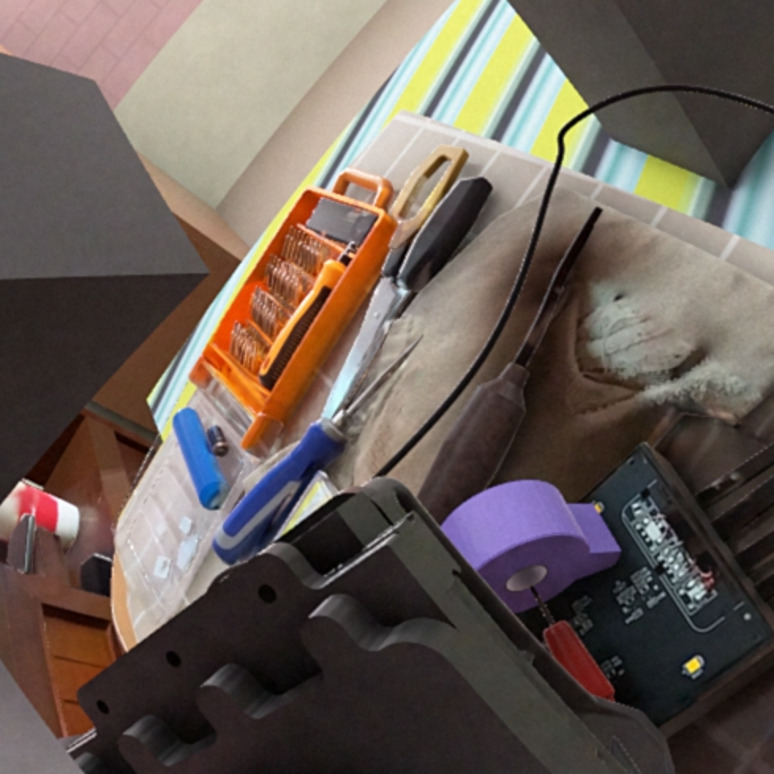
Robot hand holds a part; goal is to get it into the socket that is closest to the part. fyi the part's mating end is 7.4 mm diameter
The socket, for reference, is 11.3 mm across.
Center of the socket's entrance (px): [526, 578]
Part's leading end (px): [530, 584]
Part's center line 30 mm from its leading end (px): [585, 681]
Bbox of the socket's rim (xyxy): [506, 565, 546, 590]
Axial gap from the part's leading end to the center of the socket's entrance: 1.0 mm
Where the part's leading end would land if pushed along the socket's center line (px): [528, 581]
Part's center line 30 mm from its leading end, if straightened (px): [578, 679]

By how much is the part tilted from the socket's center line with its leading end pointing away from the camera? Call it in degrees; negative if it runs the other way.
-15.5

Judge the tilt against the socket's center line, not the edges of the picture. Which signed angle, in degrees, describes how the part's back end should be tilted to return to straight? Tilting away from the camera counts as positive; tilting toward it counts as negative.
-15.5°

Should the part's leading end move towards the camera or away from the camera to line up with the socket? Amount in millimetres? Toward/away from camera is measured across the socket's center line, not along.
Towards, 1.9 mm

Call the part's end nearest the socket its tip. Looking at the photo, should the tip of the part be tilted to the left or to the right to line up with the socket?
To the right.

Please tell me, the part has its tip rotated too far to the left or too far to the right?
Too far to the left.
